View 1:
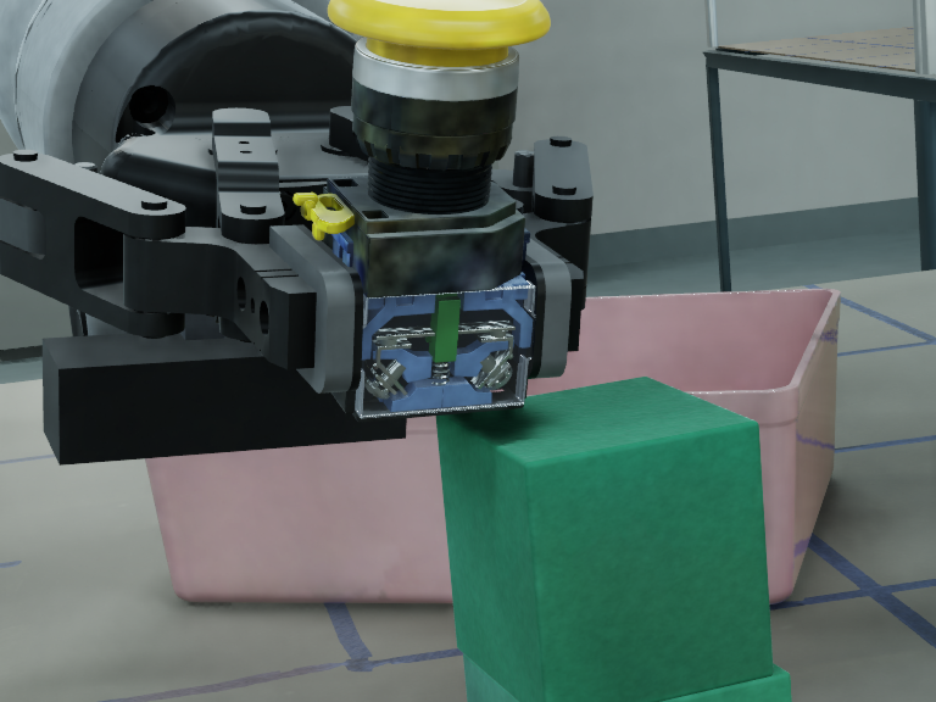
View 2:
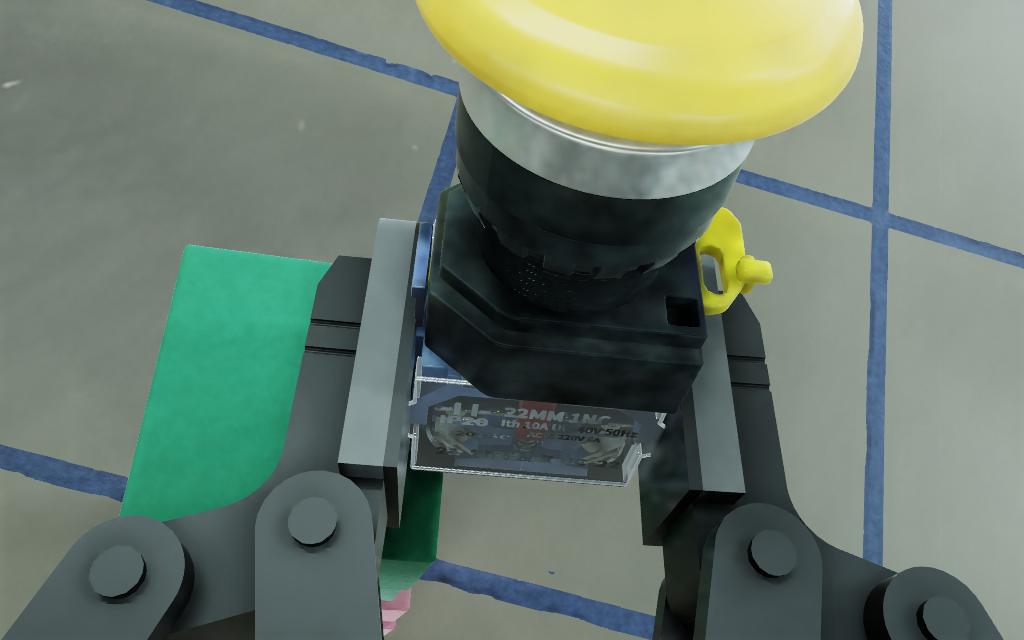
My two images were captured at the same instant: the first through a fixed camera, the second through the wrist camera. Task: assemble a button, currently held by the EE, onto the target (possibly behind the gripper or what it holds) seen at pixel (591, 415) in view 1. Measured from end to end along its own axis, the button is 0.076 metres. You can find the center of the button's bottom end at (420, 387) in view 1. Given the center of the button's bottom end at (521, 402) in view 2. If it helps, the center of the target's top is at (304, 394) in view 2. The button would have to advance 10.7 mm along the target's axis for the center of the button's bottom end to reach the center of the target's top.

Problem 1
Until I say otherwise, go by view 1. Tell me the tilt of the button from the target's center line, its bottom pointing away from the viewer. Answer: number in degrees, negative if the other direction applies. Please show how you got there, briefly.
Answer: If it were straight, the button would be seen about 77° from end-on
It's seen about 67° from end-on
Its tail end leans 77 - 67 = 10° toward the viewer, so its bottom points away from the viewer
Answer: 10
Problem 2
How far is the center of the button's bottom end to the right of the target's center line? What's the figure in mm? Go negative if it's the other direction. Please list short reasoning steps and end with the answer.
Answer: Bottom at (420, 387), target at (591, 415)
Gap along the axis ≈ 10.7 mm
Pushed straight on, it lands at (425, 443)
Its miss has a component of 167.4 px to the left
Scale that way ≈ 5.26 px/mm
Offset = 167.4 / 5.26 = 31.8 mm
Answer: -31.8
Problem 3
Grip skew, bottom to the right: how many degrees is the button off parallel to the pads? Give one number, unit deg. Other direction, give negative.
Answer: 1
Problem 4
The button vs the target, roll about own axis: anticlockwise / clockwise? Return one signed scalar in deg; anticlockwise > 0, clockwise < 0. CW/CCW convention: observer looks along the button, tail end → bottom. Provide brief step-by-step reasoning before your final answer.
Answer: Across its bottom, its midline runs from (329, 395) to (507, 380)
Matched to the target, that would run from (330, 395) to (507, 380)
So it's rolled about 1° clockwise
Answer: -1
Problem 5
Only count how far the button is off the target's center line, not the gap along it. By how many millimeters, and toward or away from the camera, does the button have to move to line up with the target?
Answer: 10.8 mm away from the camera.
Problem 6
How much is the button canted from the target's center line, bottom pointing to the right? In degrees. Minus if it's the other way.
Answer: -9
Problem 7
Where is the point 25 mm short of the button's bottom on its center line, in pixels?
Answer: (427, 261)
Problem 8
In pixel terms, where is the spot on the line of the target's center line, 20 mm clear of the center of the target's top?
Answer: (583, 313)
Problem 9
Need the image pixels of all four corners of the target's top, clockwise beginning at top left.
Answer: (432, 411), (647, 375), (761, 420), (524, 463)
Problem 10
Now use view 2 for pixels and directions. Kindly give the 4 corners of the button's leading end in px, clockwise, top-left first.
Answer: (416, 322), (627, 343), (637, 490), (398, 471)
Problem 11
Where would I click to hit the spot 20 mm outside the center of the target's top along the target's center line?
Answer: (298, 350)
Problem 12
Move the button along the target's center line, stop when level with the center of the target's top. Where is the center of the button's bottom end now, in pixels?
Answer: (508, 421)
